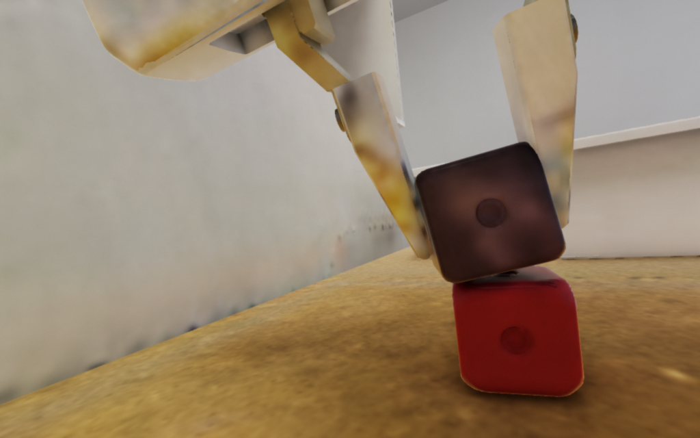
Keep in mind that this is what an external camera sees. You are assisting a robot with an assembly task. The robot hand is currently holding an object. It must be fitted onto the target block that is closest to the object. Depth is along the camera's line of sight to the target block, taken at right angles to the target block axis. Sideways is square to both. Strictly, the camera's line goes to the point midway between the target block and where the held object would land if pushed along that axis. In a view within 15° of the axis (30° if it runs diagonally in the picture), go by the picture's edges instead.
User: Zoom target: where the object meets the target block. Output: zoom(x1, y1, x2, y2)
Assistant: zoom(400, 120, 610, 330)
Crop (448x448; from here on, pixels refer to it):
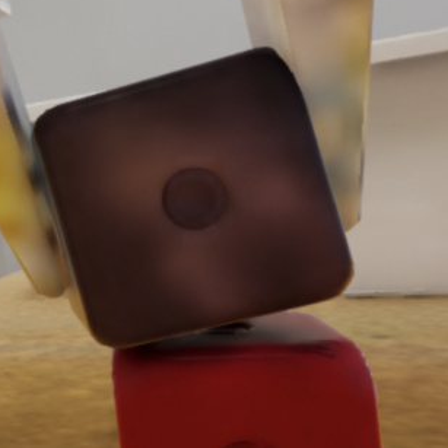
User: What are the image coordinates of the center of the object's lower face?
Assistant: (196, 310)
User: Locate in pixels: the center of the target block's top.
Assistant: (219, 327)
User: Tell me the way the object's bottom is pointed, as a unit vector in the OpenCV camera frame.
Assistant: [0.26, 0.97, -0.05]
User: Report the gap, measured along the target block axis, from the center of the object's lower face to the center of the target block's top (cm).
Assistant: 0.30 cm
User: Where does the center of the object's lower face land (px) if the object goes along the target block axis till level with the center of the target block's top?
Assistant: (198, 329)
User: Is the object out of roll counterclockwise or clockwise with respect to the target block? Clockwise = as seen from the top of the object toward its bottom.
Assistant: Counterclockwise
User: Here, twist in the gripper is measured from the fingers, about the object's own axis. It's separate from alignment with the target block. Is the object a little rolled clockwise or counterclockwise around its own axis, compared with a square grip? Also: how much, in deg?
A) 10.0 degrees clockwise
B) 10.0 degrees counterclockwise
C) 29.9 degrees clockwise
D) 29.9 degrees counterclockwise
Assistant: B
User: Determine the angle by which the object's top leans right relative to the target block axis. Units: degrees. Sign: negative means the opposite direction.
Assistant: -9.2
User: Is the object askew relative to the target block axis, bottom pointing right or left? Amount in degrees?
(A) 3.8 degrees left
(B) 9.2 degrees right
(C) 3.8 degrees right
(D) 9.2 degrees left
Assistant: B
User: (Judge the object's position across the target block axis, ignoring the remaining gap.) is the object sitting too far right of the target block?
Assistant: no
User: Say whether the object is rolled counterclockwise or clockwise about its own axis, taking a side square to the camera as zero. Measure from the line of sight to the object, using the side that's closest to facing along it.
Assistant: Counterclockwise
